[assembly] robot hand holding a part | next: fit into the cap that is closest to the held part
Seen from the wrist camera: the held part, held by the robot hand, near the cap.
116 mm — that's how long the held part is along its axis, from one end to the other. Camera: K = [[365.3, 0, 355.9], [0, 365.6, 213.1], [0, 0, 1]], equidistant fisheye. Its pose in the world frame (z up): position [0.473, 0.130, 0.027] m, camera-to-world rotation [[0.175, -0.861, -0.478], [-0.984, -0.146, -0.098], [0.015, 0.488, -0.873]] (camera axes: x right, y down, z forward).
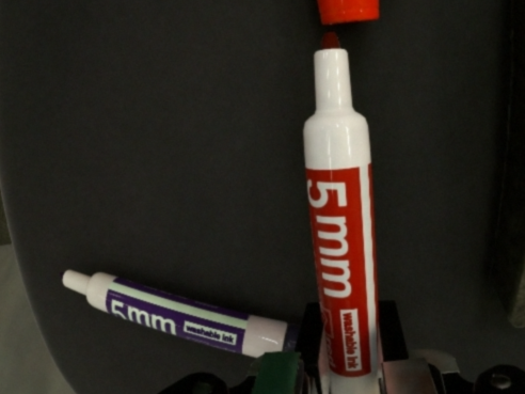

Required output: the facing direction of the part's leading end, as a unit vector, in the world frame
[0.95, 0.23, -0.22]
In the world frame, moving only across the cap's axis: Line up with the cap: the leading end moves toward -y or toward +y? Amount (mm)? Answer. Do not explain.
5.5 mm -y
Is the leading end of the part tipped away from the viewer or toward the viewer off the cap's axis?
Away
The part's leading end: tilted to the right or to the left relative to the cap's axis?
Right
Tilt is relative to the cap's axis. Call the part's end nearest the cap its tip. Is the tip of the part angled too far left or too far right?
Too far right
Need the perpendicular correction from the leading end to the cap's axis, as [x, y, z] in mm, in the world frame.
[1.6, -5.5, -4.8]
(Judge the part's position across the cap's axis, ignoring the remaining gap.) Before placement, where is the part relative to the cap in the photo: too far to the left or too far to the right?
It's too far to the left.
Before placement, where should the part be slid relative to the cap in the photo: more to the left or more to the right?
It should be slid more to the right.
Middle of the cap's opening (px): [350, 21]
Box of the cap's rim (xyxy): [325, 19, 375, 24]
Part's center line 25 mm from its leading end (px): [335, 126]
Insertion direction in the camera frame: [-0.10, -0.87, -0.49]
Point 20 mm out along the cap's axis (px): [358, 91]
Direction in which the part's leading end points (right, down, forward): [-0.06, -0.96, -0.29]
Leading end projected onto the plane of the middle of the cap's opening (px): [328, 24]
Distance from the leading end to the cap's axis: 7.5 mm
